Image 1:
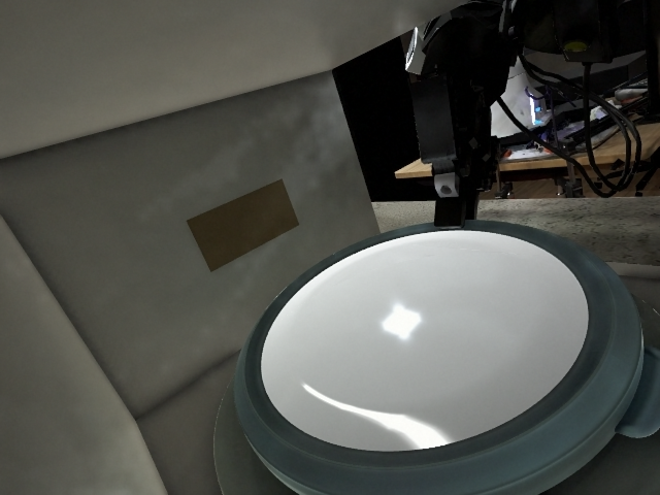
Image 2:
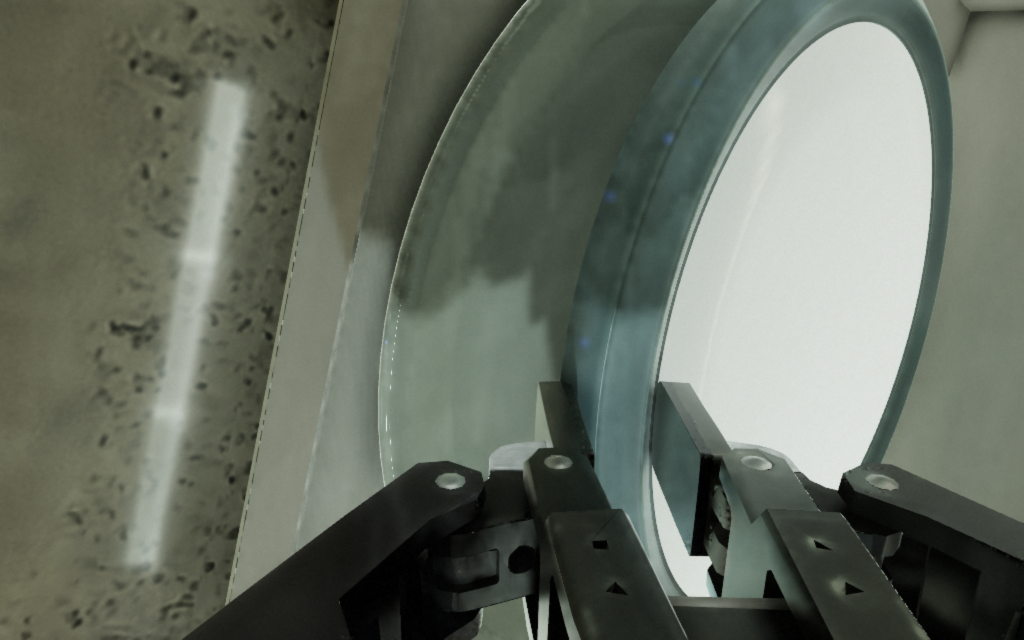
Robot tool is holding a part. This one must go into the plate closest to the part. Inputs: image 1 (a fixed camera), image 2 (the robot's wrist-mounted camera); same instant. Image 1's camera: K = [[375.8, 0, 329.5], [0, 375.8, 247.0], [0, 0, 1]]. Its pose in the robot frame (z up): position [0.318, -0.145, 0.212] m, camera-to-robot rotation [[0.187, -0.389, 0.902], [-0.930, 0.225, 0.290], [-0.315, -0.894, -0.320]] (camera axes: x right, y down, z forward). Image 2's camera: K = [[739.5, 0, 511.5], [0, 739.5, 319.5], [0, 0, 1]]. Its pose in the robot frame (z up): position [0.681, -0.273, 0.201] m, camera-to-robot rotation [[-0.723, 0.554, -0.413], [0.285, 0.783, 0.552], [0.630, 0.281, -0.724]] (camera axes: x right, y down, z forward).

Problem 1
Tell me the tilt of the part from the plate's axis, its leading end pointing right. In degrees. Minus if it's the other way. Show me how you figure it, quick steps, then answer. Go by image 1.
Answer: Leading end at (415, 325)
10 mm back along its center line: (411, 312)
If it were straight, that would be at (411, 311)
The difference has a component of 0.4 px left
At about 1.7 px/mm, that's 0.4 / 1.7 = 0.2 mm
Its tail end leans asin(0.2 / 10) = 1° that way, so its leading end points right
Answer: 1
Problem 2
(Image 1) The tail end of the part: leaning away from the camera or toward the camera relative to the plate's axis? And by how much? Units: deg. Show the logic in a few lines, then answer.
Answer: If it were straight, the part would be seen about 57° from end-on
It's seen about 51° from end-on
Its tail end leans 57 - 51 = 6° toward the camera, so its leading end points away from the camera
Answer: Toward, 6 degrees
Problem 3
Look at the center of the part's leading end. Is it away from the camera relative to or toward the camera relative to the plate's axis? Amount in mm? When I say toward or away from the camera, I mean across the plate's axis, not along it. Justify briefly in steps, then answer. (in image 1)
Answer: Image 1: leading end at (415, 325), plate at (414, 346)
Image 2: leading end at (784, 309), plate at (720, 318)
Let g be the gap along the axis, d the offset away from image 1's camera, and s the offset to the right in image 1
s ≈ 4.4 mm
In image 1 it looks 11.2 mm out along the axis: 0.81 g + 0.59 d - 0.01 s = 11.2
In image 2 it looks 17.9 mm out along the axis: 0.85 g - 0.31 d - 0.43 s = 17.9
Solving: g = 20.1 mm, d = -8.6 mm
Answer: Toward, 8.6 mm
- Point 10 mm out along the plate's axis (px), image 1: (410, 333)
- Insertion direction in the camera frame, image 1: [0.32, 0.89, 0.32]
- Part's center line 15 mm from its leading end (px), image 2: (829, 319)
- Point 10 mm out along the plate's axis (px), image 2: (745, 326)
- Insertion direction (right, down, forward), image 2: [-0.63, -0.28, 0.72]
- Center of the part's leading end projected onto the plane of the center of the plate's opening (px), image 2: (732, 293)
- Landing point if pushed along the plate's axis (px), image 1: (423, 352)
